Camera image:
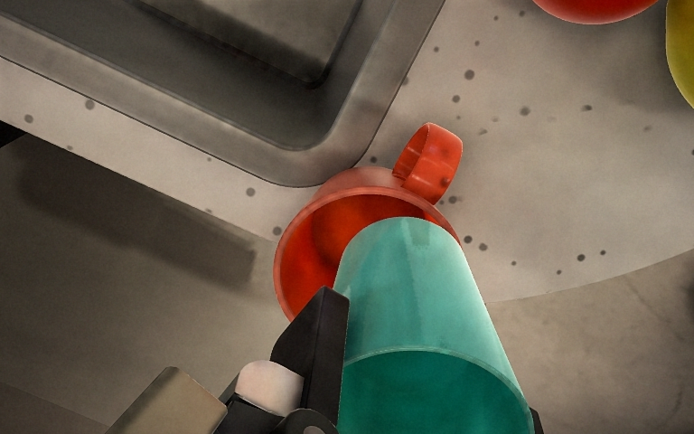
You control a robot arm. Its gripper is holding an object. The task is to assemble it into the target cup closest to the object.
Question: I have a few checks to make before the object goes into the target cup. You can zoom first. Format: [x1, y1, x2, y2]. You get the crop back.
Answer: [200, 4, 630, 434]
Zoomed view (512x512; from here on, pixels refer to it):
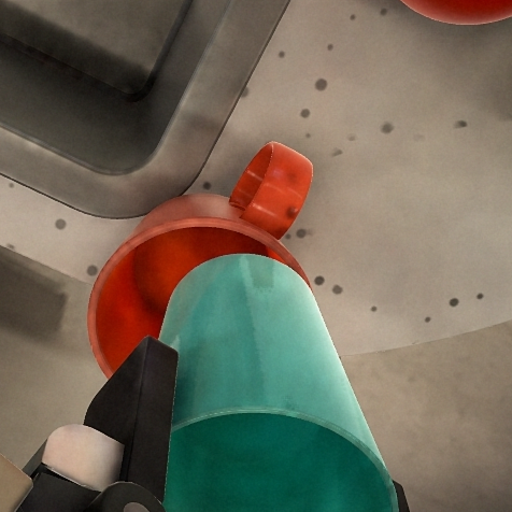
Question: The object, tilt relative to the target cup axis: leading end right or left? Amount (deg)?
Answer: Right, 1°
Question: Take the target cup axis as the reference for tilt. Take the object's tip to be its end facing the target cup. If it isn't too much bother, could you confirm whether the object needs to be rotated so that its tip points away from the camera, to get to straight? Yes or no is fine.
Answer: Yes
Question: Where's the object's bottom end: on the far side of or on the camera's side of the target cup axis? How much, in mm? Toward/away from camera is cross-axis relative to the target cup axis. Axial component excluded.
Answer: Camera's side, 4.4 mm
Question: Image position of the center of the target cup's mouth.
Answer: (201, 327)
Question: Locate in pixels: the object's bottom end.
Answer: (241, 318)
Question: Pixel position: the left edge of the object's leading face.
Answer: (166, 321)
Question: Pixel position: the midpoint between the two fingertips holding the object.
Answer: (240, 435)
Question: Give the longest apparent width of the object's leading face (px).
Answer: 151 px
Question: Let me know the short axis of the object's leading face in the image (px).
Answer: 128 px
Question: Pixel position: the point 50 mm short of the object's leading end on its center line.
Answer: (249, 460)
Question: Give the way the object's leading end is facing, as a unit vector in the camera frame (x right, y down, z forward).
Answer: [0.05, -0.46, 0.89]
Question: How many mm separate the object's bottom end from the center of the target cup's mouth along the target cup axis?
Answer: 5.1 mm
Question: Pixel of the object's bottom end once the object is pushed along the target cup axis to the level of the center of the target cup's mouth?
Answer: (240, 309)
